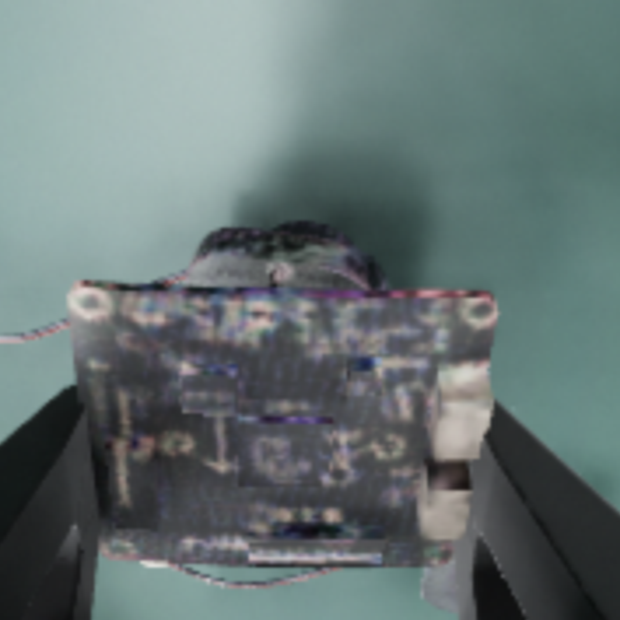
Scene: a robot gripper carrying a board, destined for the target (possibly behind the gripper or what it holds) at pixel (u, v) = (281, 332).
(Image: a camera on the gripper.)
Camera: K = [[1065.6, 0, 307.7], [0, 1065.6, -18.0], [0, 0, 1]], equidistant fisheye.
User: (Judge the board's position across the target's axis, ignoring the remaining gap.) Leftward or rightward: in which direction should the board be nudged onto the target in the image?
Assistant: Leftward
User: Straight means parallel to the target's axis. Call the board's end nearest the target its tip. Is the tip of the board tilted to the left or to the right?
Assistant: The tip is tilted to the left.
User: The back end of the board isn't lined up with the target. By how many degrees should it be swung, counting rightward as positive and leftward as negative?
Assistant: -10.6°
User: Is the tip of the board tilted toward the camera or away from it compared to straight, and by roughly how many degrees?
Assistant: Away from the camera, 7.9°
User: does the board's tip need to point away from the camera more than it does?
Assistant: no
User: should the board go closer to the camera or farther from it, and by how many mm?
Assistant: farther from the camera, 14.9 mm
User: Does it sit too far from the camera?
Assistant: No.
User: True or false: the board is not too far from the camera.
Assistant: True
